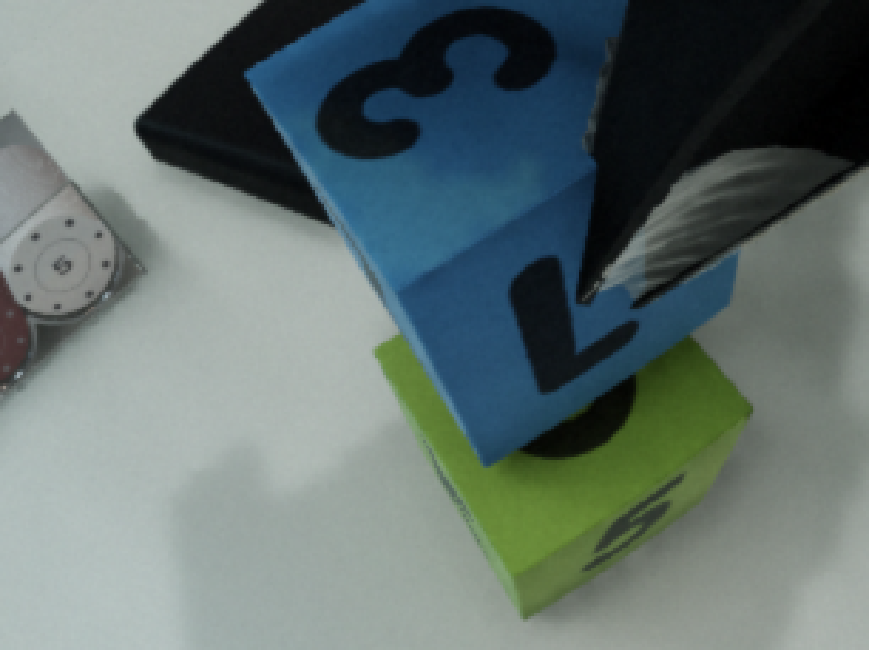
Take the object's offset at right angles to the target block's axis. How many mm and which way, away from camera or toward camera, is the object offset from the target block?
15.5 mm away from the camera.
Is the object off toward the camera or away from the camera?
away from the camera
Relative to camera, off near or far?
Far
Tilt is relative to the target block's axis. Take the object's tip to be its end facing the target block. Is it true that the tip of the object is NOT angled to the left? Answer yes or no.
yes
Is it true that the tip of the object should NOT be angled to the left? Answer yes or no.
no
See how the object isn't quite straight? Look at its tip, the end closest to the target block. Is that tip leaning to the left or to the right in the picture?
Right
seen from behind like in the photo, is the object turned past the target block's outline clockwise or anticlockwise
clockwise
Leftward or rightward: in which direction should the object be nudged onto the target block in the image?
Rightward
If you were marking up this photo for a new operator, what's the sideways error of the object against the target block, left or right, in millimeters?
Left, 3.0 mm
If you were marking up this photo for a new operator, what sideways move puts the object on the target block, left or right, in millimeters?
Right, 3.0 mm
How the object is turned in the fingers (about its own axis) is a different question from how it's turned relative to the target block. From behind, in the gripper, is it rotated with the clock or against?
against
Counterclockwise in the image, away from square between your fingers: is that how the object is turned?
Yes
